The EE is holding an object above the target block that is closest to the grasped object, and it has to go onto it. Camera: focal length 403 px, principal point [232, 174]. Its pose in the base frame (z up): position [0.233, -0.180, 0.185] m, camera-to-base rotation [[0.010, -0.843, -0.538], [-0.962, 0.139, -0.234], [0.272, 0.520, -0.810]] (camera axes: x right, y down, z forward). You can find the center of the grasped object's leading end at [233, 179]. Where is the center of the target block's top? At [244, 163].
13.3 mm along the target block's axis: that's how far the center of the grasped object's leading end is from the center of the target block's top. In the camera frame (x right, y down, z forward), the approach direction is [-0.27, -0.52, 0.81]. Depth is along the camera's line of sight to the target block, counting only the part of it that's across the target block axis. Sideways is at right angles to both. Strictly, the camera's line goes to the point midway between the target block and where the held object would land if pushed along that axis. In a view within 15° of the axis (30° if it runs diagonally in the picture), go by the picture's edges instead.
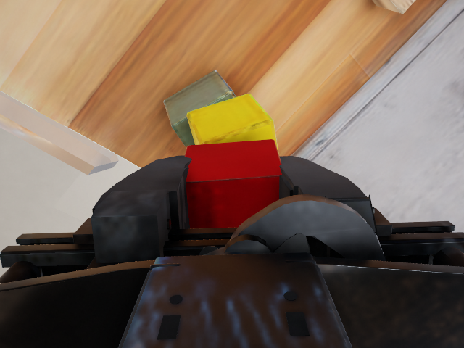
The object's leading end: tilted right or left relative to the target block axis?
Right
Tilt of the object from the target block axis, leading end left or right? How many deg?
Right, 11°
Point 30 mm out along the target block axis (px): [272, 209]
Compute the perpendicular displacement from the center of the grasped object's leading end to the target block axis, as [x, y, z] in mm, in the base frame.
[-2.6, -8.3, 0.0]
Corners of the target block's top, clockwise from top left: [199, 143], [274, 119], [284, 181], [217, 204]
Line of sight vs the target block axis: 36°
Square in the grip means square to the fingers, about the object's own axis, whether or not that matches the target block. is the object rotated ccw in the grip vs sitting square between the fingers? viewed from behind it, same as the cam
yes
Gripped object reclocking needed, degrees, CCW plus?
-3°
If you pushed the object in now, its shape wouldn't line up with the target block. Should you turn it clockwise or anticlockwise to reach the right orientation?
Turn it anticlockwise.
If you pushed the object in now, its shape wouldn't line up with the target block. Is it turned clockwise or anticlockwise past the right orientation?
It's turned clockwise past it.
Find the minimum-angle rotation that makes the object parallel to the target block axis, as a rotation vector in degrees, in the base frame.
[16, -8, 0]
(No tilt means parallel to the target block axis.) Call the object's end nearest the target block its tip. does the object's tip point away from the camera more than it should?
yes
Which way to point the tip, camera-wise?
Toward the camera.
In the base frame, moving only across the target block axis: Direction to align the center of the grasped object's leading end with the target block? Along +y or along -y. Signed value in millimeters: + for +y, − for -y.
-8
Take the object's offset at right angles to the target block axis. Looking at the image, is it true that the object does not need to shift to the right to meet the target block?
No
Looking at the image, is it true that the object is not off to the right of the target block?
Yes
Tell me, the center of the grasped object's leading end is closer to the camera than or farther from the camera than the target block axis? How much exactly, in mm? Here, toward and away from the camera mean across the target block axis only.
Closer, 6 mm
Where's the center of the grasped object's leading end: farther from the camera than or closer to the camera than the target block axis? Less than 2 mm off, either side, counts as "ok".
Closer
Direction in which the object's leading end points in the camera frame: [0.00, -0.42, 0.91]
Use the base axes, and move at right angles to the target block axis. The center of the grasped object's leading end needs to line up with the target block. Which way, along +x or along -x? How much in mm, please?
-x, 3 mm
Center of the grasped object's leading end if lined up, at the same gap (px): [255, 182]
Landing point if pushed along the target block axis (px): [223, 160]
